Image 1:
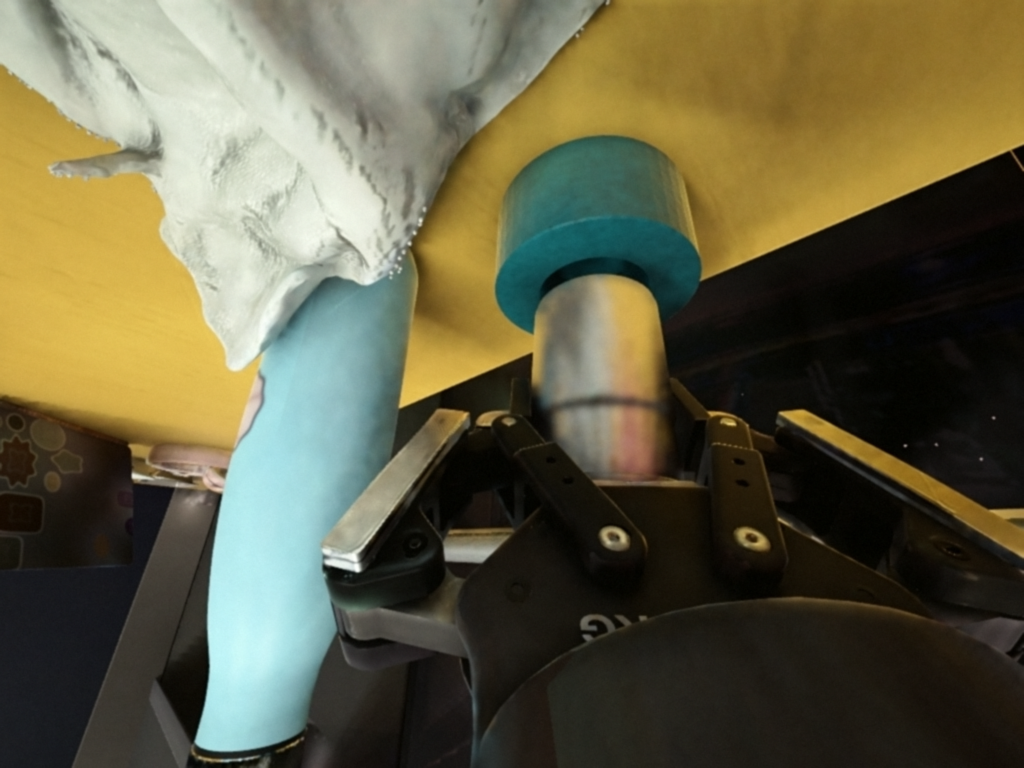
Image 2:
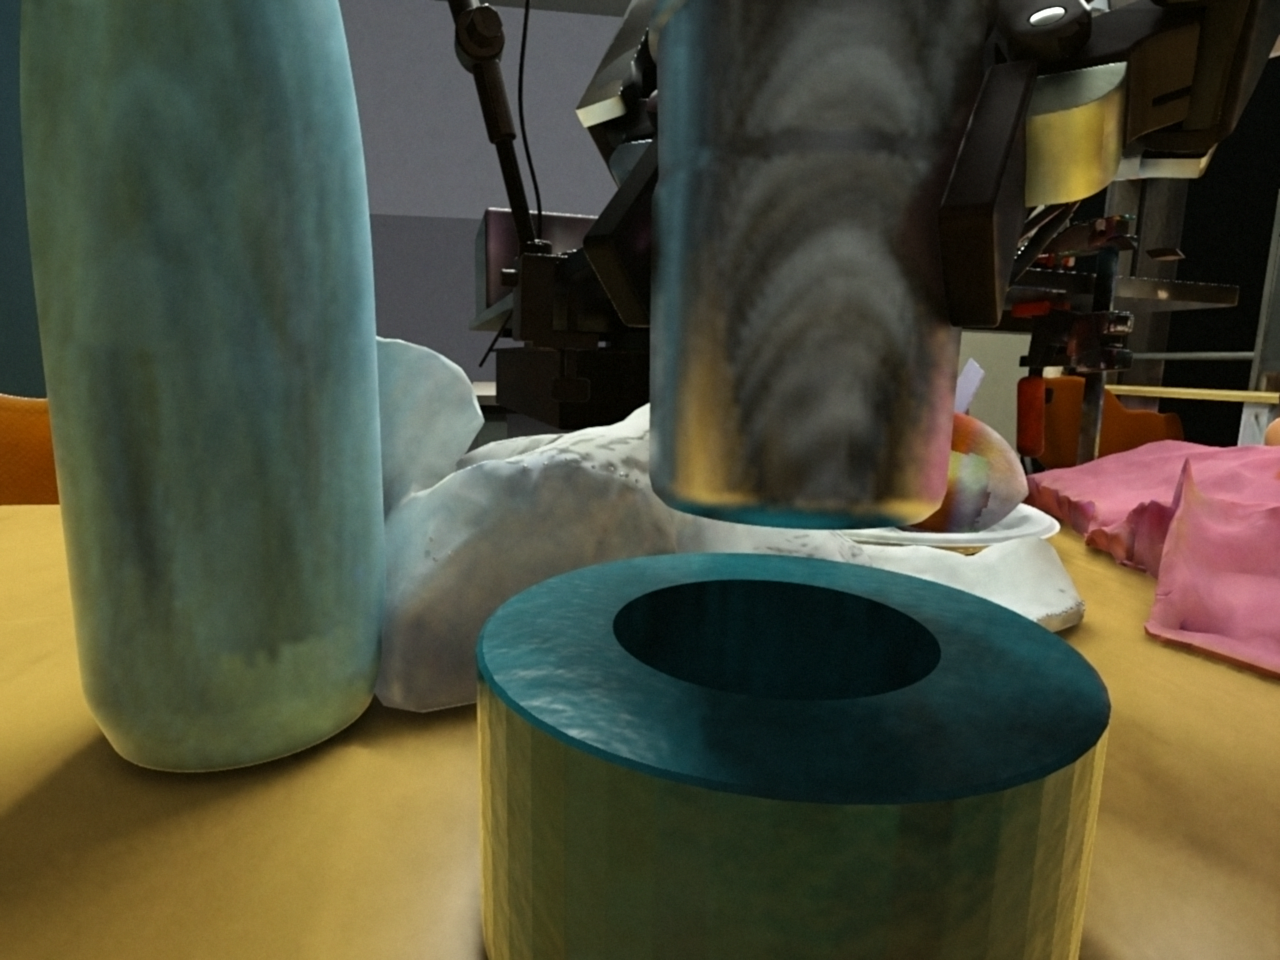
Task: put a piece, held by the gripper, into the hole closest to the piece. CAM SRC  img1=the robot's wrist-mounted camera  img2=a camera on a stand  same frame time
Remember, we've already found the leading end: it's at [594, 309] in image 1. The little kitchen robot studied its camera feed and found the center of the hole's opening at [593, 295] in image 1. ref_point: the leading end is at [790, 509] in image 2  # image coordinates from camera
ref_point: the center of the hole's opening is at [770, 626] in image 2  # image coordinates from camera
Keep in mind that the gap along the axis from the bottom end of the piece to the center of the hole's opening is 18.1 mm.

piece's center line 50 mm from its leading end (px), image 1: [599, 411]
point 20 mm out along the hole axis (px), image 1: [595, 329]
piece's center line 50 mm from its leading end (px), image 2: [804, 233]
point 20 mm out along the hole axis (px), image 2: [776, 513]
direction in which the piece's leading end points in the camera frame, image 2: [-0.03, 0.99, 0.11]
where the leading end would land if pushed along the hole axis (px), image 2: [785, 602]
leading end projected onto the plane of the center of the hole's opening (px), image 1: [591, 277]
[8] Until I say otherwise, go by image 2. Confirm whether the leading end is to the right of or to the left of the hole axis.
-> right
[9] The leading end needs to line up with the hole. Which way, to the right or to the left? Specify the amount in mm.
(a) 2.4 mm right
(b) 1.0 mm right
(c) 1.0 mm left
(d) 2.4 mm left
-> d
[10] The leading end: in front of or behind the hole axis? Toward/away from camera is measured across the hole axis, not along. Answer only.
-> behind
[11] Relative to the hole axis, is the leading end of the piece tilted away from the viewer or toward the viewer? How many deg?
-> toward, 3°
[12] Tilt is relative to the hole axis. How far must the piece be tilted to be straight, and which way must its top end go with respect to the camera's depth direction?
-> 3 degrees, top end toward the camera
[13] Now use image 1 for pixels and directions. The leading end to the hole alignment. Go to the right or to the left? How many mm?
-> right, 0.2 mm
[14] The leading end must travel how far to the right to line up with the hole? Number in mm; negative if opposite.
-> +0.2
